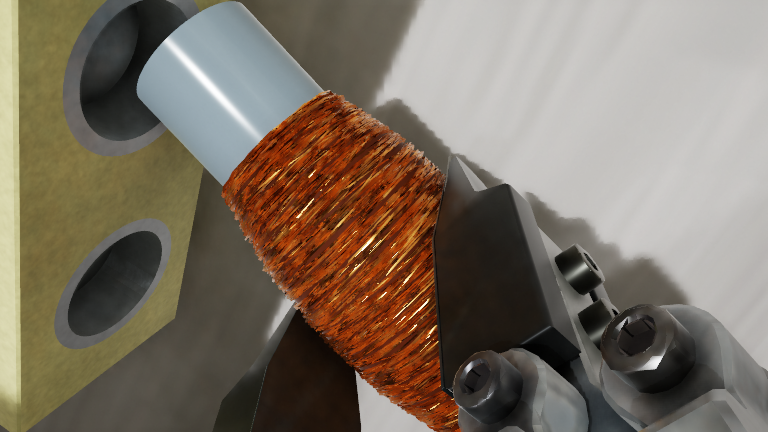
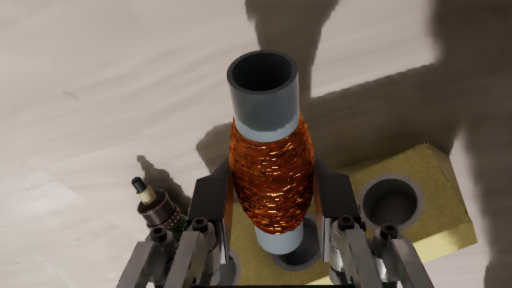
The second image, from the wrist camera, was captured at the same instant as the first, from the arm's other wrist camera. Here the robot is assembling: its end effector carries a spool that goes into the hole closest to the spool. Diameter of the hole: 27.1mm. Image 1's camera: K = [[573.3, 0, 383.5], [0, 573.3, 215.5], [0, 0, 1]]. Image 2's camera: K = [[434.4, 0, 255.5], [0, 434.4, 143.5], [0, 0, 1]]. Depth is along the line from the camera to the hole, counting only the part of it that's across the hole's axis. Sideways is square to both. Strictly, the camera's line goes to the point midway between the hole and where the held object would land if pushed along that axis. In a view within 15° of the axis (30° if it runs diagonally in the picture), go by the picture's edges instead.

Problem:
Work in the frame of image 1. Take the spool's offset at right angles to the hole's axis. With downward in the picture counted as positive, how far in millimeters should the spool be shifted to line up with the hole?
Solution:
+7.3 mm
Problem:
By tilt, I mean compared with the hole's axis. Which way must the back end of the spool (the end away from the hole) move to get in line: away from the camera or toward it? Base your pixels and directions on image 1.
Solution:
Toward it
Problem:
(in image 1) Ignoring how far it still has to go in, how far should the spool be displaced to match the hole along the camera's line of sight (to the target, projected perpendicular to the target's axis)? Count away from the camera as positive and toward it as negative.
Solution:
-0.7 mm
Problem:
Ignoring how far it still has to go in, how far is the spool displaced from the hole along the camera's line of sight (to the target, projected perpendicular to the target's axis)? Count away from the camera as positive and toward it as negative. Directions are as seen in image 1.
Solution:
+0.7 mm
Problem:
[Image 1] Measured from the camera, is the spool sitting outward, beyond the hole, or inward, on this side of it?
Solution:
Outward
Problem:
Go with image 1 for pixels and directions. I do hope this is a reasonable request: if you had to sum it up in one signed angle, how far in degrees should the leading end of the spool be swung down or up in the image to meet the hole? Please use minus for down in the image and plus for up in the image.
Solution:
-19°
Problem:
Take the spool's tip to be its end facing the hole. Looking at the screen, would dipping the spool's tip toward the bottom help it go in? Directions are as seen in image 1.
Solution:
Yes
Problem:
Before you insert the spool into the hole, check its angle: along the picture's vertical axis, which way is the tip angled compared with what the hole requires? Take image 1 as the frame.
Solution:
Up
